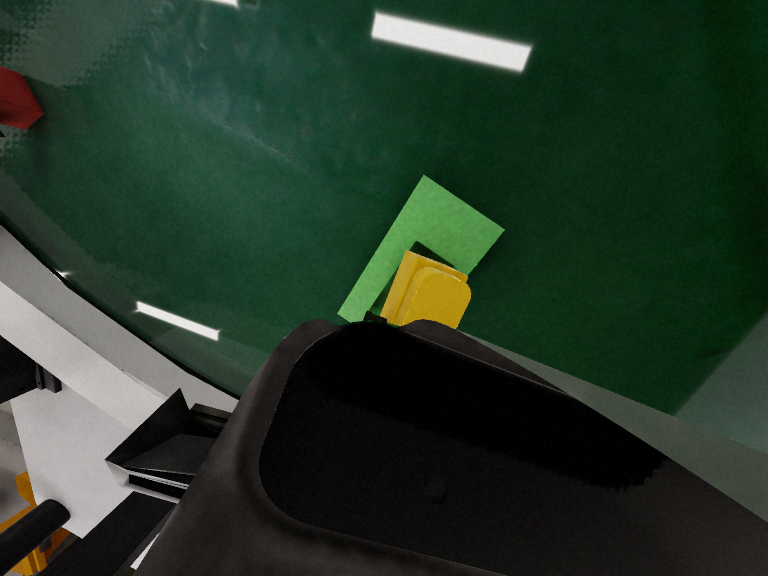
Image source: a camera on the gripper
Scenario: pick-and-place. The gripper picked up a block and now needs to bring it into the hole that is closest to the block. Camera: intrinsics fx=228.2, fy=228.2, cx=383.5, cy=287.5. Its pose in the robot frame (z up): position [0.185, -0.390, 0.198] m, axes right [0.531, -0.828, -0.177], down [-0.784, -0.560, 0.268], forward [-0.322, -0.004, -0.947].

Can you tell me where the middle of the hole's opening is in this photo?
[410, 291]
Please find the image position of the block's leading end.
[409, 298]
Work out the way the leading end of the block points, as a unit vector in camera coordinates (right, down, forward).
[-0.06, -0.26, 0.96]
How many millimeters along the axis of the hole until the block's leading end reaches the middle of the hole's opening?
Hard to tell from this far: probably 1 to 19 mm. A closer look would settle it.
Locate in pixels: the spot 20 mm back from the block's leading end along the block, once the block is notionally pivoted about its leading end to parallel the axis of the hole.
[407, 307]
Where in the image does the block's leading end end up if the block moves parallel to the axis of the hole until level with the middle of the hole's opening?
[410, 294]
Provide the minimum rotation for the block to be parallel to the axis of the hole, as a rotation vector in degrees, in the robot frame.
[-11, -8, 0]
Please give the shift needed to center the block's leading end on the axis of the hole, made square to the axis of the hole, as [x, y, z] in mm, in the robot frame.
[2.2, 1.7, 0.0]
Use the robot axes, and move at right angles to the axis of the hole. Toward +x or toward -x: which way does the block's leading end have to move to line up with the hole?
+x
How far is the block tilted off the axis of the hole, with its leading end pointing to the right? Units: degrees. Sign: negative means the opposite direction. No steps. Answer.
-13
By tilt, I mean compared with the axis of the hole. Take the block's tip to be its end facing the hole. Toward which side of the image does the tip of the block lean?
Left
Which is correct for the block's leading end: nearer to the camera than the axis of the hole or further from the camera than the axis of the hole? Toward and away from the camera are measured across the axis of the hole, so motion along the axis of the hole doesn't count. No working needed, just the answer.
further
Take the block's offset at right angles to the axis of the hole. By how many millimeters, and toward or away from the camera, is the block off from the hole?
2.7 mm away from the camera.
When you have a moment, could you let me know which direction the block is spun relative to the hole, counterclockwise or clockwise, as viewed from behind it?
Counterclockwise
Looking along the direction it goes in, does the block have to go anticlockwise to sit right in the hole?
No
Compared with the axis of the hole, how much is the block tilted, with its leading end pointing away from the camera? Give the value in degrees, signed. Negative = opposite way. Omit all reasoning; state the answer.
+3
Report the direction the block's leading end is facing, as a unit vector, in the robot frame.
[-0.14, 0.19, -0.97]
